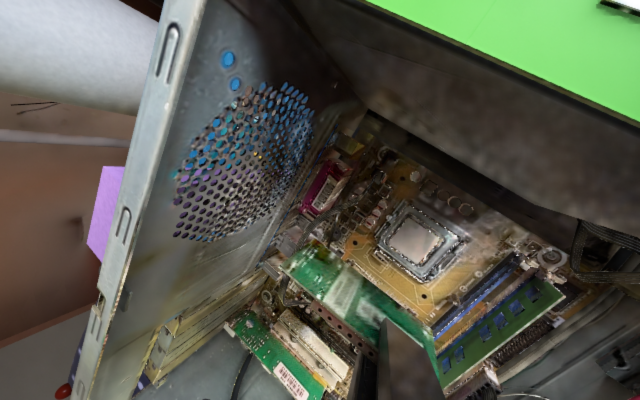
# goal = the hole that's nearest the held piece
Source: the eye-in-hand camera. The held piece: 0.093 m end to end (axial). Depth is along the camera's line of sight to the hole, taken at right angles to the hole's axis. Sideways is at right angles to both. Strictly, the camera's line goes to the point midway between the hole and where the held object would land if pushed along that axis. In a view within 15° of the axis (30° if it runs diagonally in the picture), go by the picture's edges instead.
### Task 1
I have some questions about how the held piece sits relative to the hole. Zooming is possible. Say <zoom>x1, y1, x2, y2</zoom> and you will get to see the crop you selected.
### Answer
<zoom>150, 130, 420, 400</zoom>
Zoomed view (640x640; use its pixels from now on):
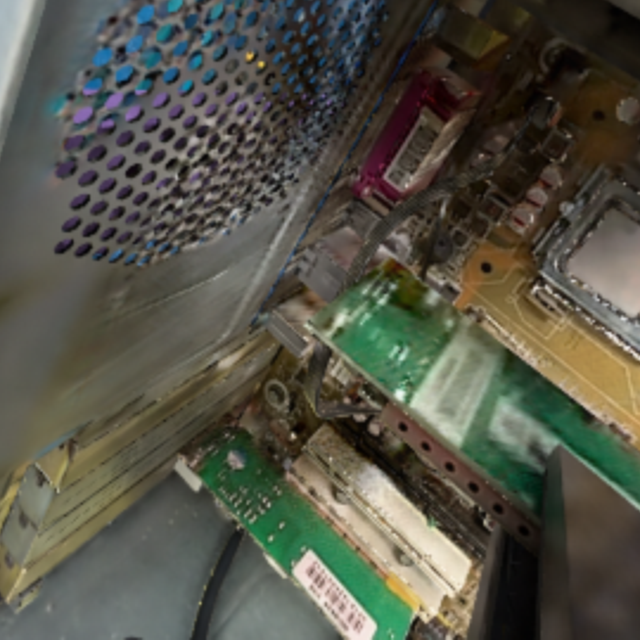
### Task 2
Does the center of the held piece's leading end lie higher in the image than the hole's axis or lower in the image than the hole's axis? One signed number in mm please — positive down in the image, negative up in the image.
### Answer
-2.7
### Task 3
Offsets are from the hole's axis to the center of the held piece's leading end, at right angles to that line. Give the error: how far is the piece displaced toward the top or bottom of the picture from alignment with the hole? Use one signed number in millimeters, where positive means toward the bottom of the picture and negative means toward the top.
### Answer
-2.7 mm
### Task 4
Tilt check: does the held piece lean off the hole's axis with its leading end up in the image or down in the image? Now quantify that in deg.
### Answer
1.3° down
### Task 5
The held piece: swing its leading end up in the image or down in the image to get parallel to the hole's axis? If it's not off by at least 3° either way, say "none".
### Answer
none
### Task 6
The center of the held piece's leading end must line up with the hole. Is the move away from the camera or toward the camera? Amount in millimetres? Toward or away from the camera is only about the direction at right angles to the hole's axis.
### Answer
1.9 mm away
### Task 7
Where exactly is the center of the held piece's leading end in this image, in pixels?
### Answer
(346, 295)
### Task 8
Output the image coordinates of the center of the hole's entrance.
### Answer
(186, 169)
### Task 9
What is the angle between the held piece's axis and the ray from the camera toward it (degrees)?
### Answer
80.7
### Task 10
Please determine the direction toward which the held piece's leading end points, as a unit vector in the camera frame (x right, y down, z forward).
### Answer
[-0.79, -0.57, 0.22]
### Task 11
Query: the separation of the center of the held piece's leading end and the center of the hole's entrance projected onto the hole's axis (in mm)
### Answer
61.7
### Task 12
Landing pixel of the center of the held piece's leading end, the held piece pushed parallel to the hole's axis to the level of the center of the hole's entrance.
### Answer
(190, 160)
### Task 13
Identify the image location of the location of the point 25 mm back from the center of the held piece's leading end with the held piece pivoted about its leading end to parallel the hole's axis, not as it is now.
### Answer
(421, 359)
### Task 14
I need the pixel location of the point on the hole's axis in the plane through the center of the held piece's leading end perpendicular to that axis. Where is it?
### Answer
(341, 304)
